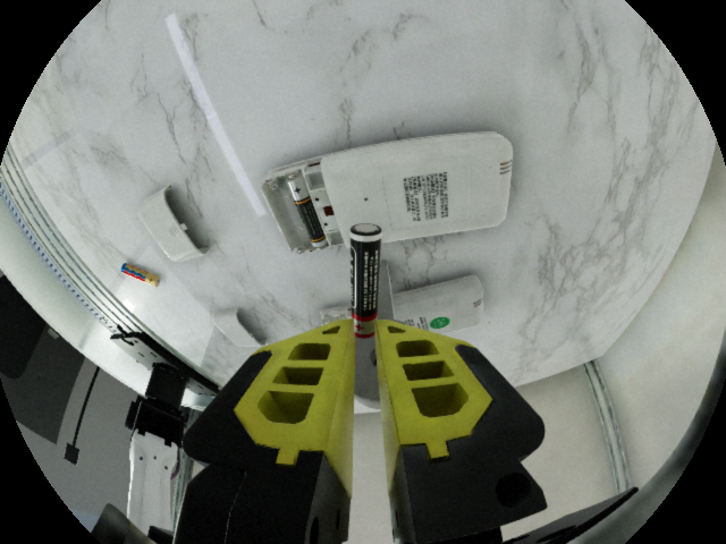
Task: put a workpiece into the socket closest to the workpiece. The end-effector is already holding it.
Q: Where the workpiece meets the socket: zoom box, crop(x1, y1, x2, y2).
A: crop(260, 240, 430, 410)
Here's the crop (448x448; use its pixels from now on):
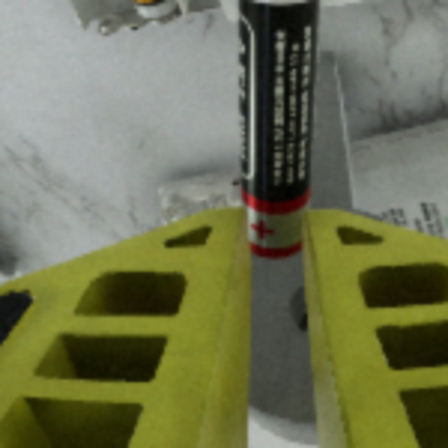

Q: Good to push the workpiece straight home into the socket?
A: No. Tilt the workpiece's rear end 16 degrees left and 11 degrees to the near side, pivoting on its leading end. Move the workpiece 3 mm right and 2 mm to the far side. Then slide it straight in.
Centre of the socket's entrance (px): (317, 306)
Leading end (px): (274, 243)
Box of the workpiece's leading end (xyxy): [242, 222, 306, 265]
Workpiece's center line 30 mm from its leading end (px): (277, 72)
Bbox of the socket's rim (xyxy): [288, 280, 346, 332]
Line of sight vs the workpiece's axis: 47 degrees
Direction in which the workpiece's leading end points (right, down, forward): [-0.01, 0.87, 0.50]
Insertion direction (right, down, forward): [0.21, 0.69, 0.69]
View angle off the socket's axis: 28 degrees
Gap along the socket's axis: 28 mm
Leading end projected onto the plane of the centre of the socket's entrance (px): (305, 319)
